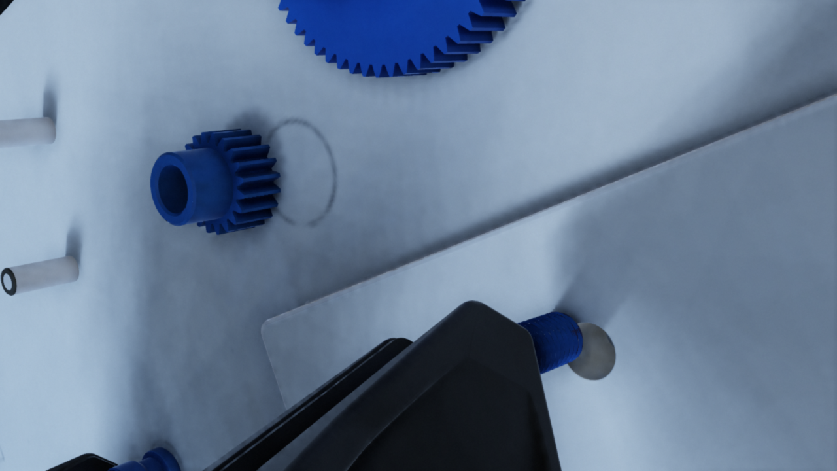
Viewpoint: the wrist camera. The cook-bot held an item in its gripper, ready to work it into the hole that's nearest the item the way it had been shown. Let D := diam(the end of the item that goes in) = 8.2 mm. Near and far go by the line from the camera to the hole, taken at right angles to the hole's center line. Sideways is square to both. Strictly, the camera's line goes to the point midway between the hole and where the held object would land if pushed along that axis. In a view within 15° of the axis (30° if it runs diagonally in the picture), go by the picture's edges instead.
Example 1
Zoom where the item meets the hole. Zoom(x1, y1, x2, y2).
zoom(480, 260, 620, 400)
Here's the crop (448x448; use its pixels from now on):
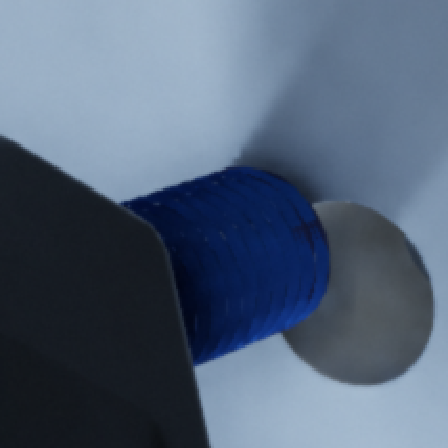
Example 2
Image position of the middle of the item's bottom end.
(258, 248)
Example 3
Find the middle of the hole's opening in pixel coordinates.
(347, 294)
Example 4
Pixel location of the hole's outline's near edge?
(419, 259)
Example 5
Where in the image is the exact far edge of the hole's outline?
(278, 328)
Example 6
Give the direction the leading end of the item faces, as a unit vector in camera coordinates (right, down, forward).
[0.65, -0.11, 0.75]
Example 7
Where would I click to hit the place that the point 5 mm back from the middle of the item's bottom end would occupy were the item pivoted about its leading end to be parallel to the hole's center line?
(203, 274)
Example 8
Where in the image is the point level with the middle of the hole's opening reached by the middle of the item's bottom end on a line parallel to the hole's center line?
(277, 238)
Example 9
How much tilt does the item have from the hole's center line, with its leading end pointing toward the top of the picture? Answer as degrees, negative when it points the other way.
-3
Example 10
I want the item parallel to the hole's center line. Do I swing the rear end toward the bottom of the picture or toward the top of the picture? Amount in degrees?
3 degrees down
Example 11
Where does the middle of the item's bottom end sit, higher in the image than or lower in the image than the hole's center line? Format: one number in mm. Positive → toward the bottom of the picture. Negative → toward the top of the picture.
-3.9
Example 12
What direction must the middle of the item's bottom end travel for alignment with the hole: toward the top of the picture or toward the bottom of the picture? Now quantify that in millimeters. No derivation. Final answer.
3.9 mm down
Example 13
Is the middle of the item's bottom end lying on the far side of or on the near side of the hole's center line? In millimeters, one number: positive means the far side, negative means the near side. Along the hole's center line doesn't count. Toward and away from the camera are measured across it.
2.1
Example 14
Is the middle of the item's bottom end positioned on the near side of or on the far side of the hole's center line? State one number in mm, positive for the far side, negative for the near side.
2.1
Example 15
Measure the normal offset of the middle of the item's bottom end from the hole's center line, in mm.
4.4
